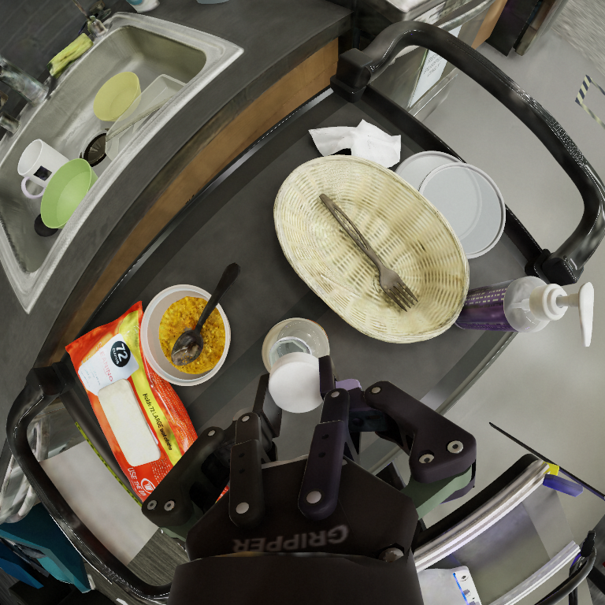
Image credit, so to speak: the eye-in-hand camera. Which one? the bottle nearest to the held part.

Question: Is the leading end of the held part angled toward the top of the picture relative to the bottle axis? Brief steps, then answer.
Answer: Leading end at (298, 377)
10 mm back along its center line: (298, 385)
If it were straight, that would be at (296, 380)
The difference has a component of 5.1 px toward the bottom of the picture
At about 1.7 px/mm, that's 5.1 / 1.7 = 3.0 mm
Its rear end leans asin(3.0 / 10) = 17° that way, so its leading end points toward the top of the picture
So: Yes

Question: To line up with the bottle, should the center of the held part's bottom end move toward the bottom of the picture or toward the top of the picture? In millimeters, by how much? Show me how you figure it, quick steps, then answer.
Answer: Leading end at (298, 377), bottle at (288, 359)
Gap along the axis ≈ 40.4 mm
Pushed straight on, it lands at (303, 367)
Its miss has a component of 8.2 px toward the bottom of the picture
Scale that way ≈ 1.35 px/mm
Offset = 8.2 / 1.35 = 6.1 mm
So: 6.1 mm up

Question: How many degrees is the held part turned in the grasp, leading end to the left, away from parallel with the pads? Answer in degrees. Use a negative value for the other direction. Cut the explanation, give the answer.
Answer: 3

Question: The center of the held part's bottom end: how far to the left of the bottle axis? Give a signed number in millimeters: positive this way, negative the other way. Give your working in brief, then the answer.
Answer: Leading end at (298, 377), bottle at (288, 359)
Gap along the axis ≈ 40.4 mm
Pushed straight on, it lands at (303, 367)
Its miss has a component of 15.8 px to the right
Scale that way ≈ 1.37 px/mm
Offset = 15.8 / 1.37 = 11.5 mm
So: -11.5

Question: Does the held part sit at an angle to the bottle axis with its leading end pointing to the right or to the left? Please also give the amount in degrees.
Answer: 6° left

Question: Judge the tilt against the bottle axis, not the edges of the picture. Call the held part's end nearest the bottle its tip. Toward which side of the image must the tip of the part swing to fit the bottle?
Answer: Right

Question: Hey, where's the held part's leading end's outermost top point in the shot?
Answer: (298, 351)

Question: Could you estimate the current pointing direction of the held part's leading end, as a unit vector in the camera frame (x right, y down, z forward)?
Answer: [-0.02, -0.25, 0.97]

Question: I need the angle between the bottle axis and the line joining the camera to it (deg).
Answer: 11

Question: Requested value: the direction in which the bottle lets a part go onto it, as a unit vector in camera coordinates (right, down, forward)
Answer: [0.09, 0.06, 0.99]
